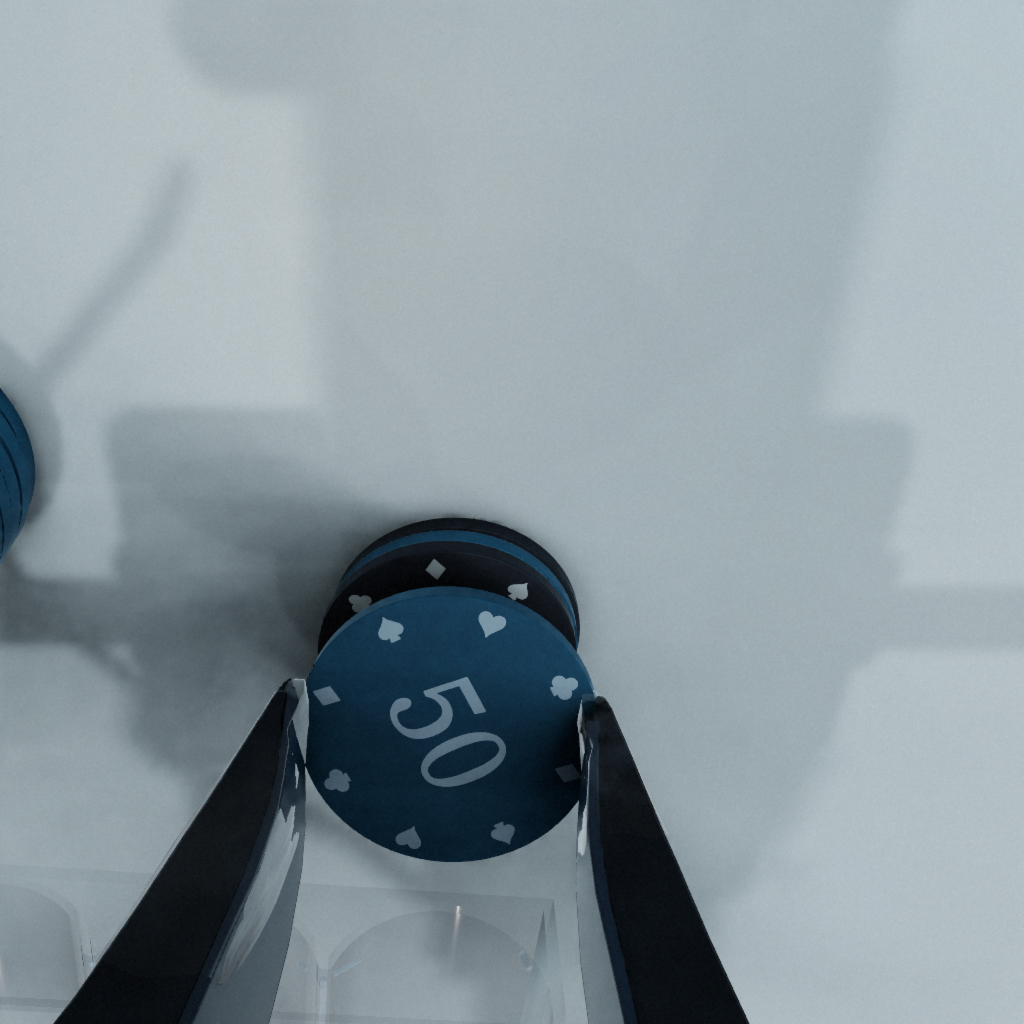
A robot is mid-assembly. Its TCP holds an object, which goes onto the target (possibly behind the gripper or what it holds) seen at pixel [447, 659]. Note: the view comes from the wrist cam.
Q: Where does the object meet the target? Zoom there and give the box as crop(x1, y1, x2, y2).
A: crop(70, 280, 670, 880)
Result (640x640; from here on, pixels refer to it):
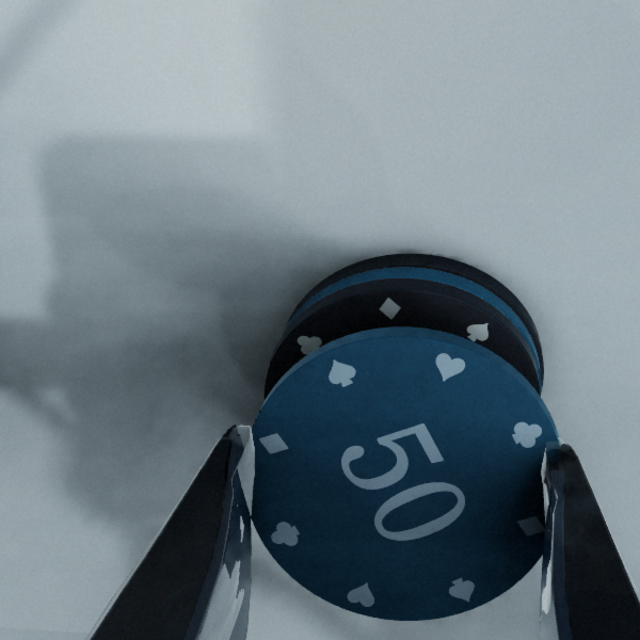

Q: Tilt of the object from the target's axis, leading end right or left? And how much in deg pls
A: right, 3°

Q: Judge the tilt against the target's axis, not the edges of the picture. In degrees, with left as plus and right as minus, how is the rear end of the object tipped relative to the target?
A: +3°

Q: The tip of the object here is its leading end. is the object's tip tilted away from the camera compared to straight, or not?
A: yes

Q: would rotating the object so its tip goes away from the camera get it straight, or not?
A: no

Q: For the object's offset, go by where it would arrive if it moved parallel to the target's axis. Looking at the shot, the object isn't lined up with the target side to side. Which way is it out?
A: Right

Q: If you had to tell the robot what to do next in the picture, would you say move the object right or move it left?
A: I'd say move it left.

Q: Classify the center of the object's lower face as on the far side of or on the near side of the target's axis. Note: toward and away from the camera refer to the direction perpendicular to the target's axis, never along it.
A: near side

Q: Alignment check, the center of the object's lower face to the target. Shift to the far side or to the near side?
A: far side
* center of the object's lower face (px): (405, 472)
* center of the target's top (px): (402, 405)
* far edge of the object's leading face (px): (398, 606)
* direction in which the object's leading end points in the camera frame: [0.02, -0.31, 0.95]
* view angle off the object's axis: 30°
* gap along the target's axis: 20 mm
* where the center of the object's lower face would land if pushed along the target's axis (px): (409, 374)
